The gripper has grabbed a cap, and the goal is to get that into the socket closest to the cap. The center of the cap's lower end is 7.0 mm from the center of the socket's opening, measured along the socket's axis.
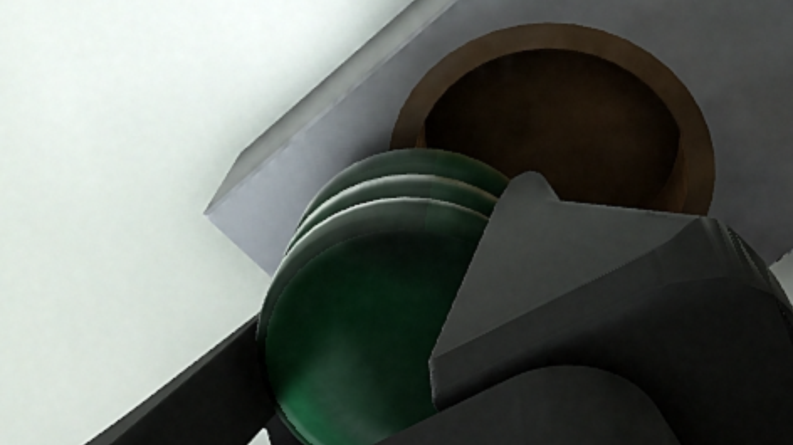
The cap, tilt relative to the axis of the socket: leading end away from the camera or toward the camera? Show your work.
Leading end at [423, 269]
20 mm back along its center line: [410, 350]
If it were straight, that would be at [403, 361]
The difference has a component of 11.8 px toward the camera
At about 7.23 px/mm, that's 11.8 / 7.23 = 1.6 mm
Its rear end leans asin(1.6 / 20) = 5° that way, so its leading end points away from the camera
Answer: away
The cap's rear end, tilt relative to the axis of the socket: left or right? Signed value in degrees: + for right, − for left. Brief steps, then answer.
Leading end at [423, 269]
20 mm back along its center line: [410, 350]
If it were straight, that would be at [403, 361]
The difference has a component of 6.3 px right
At about 8.78 px/mm, that's 6.3 / 8.78 = 0.7 mm
Its rear end leans asin(0.7 / 20) = 2° that way, so its leading end points left
Answer: 2
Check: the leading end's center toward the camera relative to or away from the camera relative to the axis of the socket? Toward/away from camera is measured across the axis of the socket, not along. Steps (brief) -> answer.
Leading end at [423, 269], socket at [549, 177]
Gap along the axis ≈ 7.0 mm
Pushed straight in, it lands at [429, 241]
Its miss has a component of 80.9 px away from the camera
Scale that way ≈ 6.6 px/mm
Offset = 80.9 / 6.6 = 12.3 mm
Answer: away
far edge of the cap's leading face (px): [410, 382]
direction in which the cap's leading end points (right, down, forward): [0.05, -0.34, 0.94]
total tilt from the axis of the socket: 5 degrees
